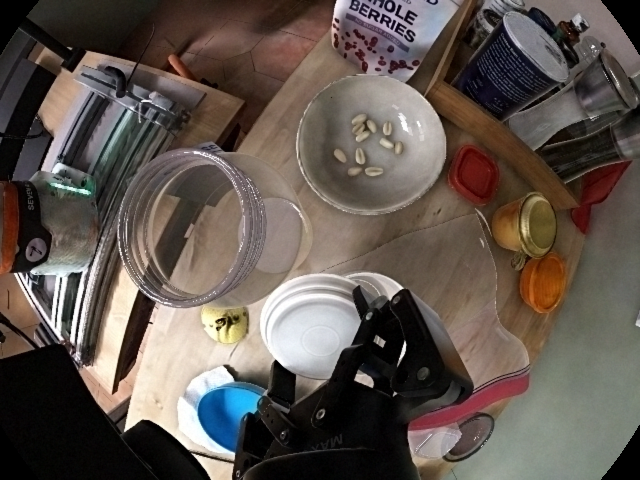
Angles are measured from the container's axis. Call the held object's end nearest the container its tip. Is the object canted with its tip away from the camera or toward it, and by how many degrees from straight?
Tip toward the camera, 12°
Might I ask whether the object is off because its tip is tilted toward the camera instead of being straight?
Yes
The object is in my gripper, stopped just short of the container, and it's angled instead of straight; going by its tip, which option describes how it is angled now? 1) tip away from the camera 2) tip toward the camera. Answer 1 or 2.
2
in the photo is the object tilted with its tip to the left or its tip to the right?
right
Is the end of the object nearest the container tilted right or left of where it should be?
right
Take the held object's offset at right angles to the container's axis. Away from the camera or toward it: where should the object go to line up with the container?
Away from it
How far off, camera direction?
8.8 mm too close to the camera.
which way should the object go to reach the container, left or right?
right
